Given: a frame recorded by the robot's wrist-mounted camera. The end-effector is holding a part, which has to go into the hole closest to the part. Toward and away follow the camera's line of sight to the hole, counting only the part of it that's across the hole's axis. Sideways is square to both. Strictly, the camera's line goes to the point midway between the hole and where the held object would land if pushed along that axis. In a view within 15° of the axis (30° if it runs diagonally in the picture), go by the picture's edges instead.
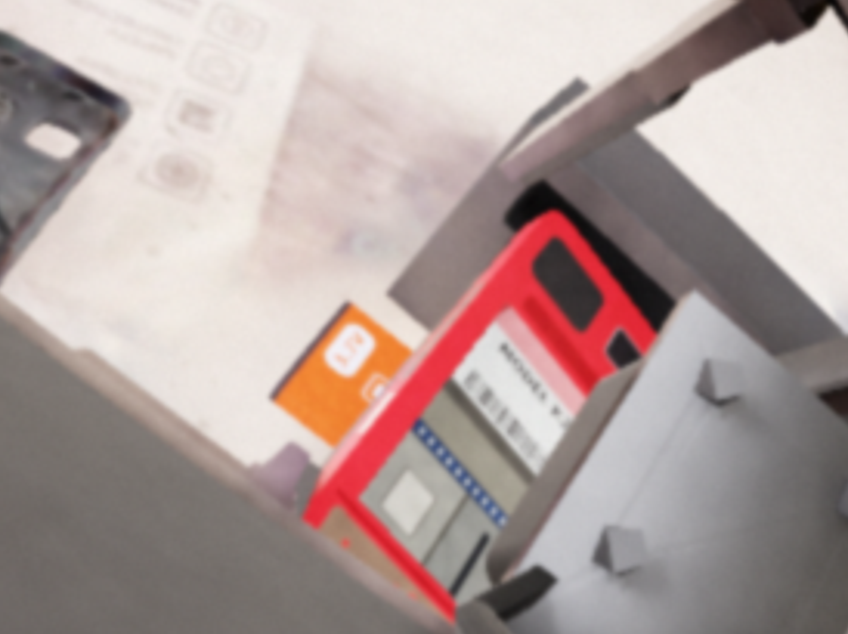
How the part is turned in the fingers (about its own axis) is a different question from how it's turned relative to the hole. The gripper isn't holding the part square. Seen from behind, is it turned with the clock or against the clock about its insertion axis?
It's turned with the clock.
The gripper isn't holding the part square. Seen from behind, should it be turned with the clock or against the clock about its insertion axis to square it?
It should be turned against the clock.
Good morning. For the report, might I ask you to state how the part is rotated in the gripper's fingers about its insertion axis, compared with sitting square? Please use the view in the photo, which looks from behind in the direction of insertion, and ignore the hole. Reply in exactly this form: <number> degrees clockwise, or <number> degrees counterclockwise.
13 degrees clockwise
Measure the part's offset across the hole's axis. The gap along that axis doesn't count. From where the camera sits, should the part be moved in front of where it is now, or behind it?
in front
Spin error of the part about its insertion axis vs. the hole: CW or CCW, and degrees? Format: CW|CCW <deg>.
CW 12
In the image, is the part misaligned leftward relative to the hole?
No
